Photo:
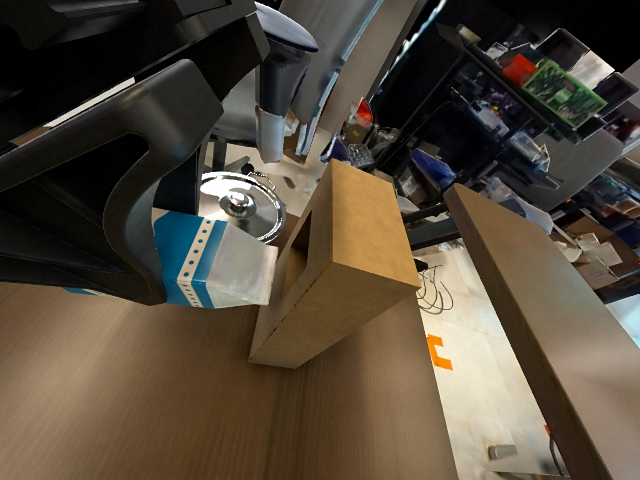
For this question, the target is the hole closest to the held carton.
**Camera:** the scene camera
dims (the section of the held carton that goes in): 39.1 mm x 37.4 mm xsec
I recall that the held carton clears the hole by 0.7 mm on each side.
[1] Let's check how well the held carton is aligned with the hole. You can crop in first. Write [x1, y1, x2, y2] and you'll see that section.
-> [120, 190, 330, 400]
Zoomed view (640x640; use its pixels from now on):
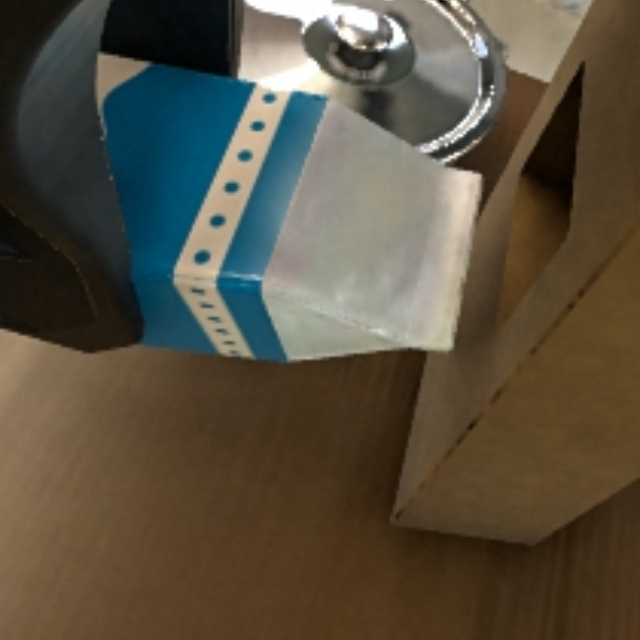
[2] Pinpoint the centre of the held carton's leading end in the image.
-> [470, 257]
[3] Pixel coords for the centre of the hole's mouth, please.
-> [539, 197]
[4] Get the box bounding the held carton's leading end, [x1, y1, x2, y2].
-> [453, 173, 484, 352]
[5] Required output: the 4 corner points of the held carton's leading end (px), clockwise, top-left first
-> [484, 173], [455, 347], [453, 352], [483, 181]
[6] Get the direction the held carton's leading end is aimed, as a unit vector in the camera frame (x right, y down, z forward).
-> [0.97, 0.18, 0.18]
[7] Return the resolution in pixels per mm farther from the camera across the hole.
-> 1.2
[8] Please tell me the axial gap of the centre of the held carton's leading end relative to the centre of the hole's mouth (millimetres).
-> 7 mm
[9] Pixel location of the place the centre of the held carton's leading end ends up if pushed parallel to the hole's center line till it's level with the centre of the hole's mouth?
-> [504, 266]
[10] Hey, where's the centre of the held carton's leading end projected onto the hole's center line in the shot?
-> [502, 187]
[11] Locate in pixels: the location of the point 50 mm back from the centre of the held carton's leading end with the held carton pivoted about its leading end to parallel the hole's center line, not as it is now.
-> [197, 187]
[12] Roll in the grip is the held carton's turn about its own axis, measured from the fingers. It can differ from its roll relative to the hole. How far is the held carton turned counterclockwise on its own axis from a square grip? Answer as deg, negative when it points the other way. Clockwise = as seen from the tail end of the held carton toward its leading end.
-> -7
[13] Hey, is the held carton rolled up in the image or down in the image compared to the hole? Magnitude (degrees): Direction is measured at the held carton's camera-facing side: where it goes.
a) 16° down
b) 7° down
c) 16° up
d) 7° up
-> b
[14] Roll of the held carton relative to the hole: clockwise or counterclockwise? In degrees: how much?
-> Clockwise, 7°
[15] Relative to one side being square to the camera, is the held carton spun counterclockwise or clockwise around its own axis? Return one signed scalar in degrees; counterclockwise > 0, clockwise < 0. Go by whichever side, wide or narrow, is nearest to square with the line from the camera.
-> +25
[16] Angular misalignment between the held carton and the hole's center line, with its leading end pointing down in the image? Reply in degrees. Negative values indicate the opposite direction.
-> -6
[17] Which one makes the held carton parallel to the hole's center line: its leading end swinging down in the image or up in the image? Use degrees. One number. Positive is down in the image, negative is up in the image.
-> +6
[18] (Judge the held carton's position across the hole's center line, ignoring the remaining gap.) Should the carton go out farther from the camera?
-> No
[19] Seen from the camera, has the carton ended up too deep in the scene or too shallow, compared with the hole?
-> Too deep
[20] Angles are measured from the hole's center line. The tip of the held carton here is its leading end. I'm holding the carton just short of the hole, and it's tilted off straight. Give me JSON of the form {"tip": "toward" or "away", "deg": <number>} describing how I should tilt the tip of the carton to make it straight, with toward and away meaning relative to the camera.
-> {"tip": "away", "deg": 7}
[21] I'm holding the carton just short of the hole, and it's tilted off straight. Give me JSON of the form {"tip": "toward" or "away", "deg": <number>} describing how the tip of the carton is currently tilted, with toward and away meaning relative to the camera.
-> {"tip": "toward", "deg": 7}
